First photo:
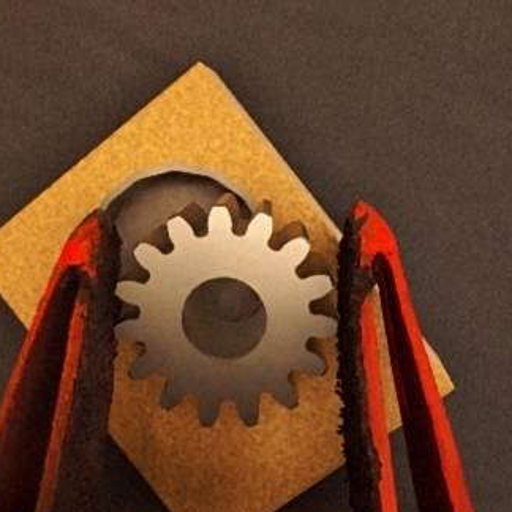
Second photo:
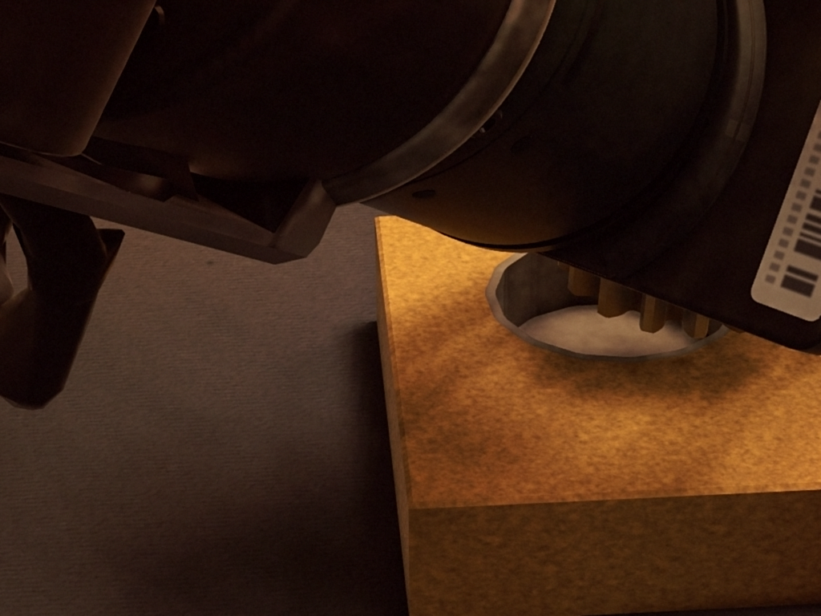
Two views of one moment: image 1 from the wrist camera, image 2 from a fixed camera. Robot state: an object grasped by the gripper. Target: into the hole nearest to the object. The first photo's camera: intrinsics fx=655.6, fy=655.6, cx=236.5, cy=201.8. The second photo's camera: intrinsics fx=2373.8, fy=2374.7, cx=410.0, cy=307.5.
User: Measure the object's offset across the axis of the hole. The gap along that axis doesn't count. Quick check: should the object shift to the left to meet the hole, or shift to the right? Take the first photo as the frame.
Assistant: It should shift to the left.
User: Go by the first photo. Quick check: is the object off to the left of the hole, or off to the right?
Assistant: It's off to the right.
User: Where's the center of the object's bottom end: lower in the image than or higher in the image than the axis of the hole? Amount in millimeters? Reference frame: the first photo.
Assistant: lower, 4 mm
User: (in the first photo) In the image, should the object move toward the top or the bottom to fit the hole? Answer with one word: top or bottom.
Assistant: top
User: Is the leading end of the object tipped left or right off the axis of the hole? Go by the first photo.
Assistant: left
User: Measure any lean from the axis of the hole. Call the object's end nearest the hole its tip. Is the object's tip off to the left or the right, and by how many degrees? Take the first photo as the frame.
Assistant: The left, 4°
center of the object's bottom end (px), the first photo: (233, 288)
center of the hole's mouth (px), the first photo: (178, 261)
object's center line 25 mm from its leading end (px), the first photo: (224, 318)
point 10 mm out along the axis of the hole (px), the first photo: (169, 269)
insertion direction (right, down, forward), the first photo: [0.12, -0.10, 0.99]
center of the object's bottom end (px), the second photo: (678, 272)
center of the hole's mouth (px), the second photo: (614, 293)
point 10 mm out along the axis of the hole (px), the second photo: (616, 246)
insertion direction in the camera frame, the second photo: [0.01, 0.86, 0.51]
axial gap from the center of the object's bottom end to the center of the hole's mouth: 11 mm
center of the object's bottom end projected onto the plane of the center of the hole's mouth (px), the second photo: (675, 325)
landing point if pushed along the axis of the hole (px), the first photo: (238, 277)
